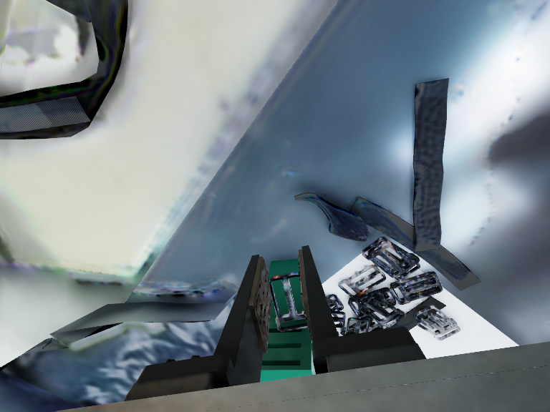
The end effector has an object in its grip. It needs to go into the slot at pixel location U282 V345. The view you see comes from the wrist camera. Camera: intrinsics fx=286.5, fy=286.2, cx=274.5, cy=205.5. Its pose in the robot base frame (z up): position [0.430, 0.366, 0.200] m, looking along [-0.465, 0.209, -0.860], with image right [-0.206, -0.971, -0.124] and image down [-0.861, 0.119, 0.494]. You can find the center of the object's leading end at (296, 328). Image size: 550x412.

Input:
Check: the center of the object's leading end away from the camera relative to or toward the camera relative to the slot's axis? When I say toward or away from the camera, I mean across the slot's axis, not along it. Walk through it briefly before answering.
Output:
Leading end at (296, 328), slot at (282, 345)
Gap along the axis ≈ 5.2 mm
Pushed straight in, it lands at (298, 334)
Its miss has a component of 6.0 px away from the camera
Scale that way ≈ 1.49 px/mm
Offset = 6.0 / 1.49 = 4.0 mm
=> Away

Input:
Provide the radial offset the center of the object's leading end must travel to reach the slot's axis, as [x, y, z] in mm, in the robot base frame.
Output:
[0.0, 9.1, 7.3]

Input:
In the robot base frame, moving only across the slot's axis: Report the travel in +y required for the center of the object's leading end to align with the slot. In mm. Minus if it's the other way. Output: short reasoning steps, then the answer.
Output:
Move right ≈ -10.9 mm, along [0.00, -0.95, -0.32]
Move away from the camera ≈ -4.0 mm, along [0.00, 0.32, -0.95]
y: -10.9 × -0.95 + -4.0 × 0.32 = 9.1 mm
=> +9.1

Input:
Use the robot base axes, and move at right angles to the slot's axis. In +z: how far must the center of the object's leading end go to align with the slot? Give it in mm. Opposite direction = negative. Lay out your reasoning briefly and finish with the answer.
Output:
Move right ≈ -10.9 mm, along [0.00, -0.95, -0.32]
Move away from the camera ≈ -4.0 mm, along [0.00, 0.32, -0.95]
z: -10.9 × -0.32 + -4.0 × -0.95 = 7.3 mm
=> +7.3

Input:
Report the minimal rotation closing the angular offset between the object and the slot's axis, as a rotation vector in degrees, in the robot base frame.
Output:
[0, -13, -3]

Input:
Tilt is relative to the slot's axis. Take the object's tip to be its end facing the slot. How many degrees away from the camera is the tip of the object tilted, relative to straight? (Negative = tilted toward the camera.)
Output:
-13°

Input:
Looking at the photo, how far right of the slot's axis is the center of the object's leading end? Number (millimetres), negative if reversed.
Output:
+10.9

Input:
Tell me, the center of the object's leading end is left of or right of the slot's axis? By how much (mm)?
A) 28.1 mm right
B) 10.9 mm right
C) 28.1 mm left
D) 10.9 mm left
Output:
B

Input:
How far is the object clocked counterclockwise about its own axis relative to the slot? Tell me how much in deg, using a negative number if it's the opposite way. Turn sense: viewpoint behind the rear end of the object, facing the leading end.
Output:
+9

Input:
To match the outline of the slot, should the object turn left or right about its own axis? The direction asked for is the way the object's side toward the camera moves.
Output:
Left

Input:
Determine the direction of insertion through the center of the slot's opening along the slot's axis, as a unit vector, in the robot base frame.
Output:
[-1.00, 0.00, 0.00]

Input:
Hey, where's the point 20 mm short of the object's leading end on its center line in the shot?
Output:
(289, 299)

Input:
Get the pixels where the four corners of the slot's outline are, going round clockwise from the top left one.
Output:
(263, 343), (301, 343), (301, 347), (263, 348)

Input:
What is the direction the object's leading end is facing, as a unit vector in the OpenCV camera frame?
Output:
[0.22, 0.94, 0.26]
